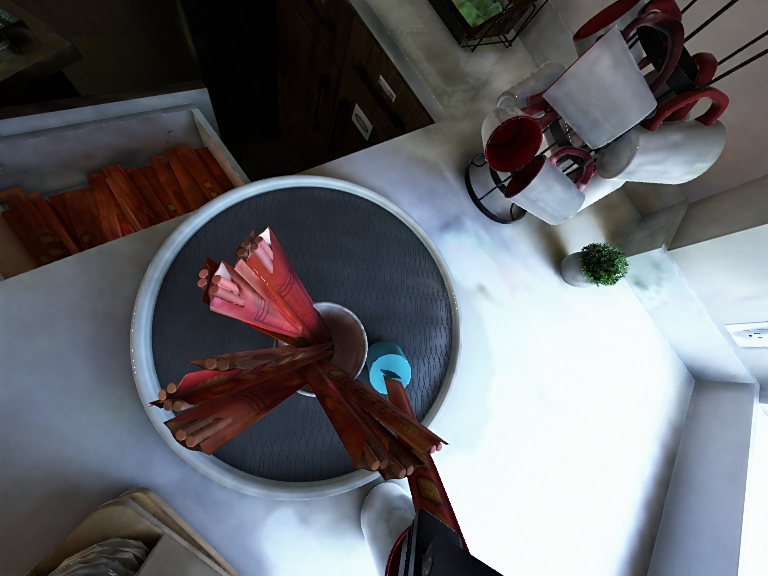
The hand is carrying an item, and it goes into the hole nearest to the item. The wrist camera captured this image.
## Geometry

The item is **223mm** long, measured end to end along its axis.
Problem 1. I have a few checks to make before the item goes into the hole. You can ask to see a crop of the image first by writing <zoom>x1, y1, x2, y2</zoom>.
<zoom>340, 360, 440, 460</zoom>
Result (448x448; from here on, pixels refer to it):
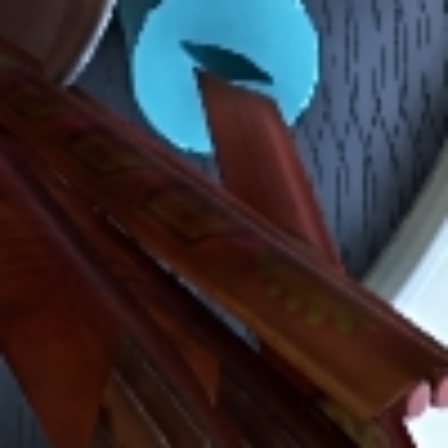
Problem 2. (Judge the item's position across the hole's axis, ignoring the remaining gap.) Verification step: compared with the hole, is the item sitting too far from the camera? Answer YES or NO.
YES
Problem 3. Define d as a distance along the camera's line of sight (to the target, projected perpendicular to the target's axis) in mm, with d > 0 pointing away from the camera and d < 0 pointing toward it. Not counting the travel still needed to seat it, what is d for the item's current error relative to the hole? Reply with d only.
5
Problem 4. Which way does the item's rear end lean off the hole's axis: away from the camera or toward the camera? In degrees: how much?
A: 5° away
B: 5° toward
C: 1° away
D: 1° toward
B
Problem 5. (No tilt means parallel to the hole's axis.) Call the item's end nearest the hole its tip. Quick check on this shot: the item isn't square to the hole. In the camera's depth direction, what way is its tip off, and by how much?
Away from the camera, 5°
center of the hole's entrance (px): (225, 64)
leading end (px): (232, 81)
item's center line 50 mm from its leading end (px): (257, 161)
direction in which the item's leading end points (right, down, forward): [-0.09, -0.02, 1.00]
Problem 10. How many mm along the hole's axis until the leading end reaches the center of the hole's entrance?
Hard to tell from this far: probably 0 to 21 mm. A closer look would help.
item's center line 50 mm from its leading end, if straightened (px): (264, 176)
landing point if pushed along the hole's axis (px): (231, 79)
